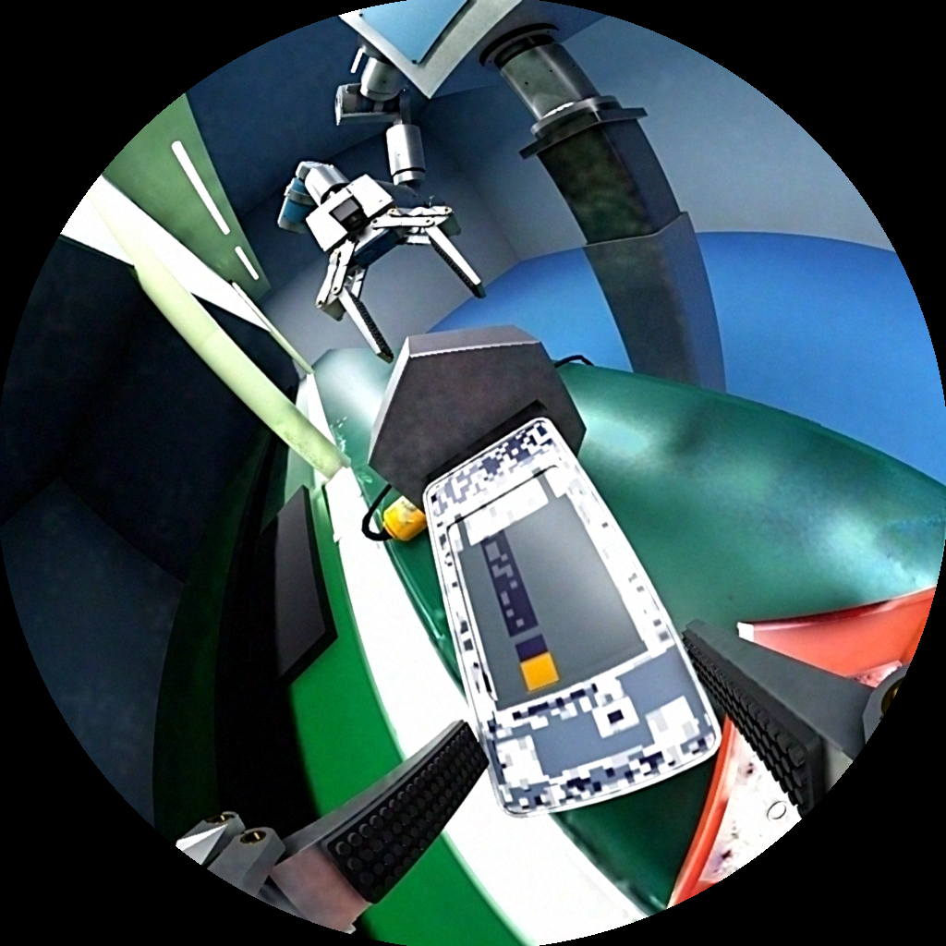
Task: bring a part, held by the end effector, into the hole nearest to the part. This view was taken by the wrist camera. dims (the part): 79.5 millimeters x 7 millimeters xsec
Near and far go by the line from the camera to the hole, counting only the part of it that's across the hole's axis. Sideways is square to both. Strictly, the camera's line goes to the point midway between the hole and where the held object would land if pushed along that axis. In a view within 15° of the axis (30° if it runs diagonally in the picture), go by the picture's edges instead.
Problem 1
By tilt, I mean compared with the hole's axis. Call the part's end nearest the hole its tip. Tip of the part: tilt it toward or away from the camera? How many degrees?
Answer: Away, 9°

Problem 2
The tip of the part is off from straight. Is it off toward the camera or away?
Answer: toward

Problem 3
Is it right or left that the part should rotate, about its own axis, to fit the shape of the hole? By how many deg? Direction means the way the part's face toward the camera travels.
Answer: 1° left

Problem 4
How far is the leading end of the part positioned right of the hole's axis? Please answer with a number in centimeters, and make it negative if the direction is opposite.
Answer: -0.22
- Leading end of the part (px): (483, 455)
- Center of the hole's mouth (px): (483, 445)
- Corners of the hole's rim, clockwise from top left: (420, 480), (540, 396), (548, 410), (431, 490)
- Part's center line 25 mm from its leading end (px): (496, 488)
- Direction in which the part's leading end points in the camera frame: [-0.24, -0.69, 0.69]
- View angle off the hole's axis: 34°
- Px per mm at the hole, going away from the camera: 1.5
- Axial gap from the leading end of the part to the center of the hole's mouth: 0.96 cm
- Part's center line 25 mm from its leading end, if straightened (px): (495, 483)
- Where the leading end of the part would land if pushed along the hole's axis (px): (479, 446)
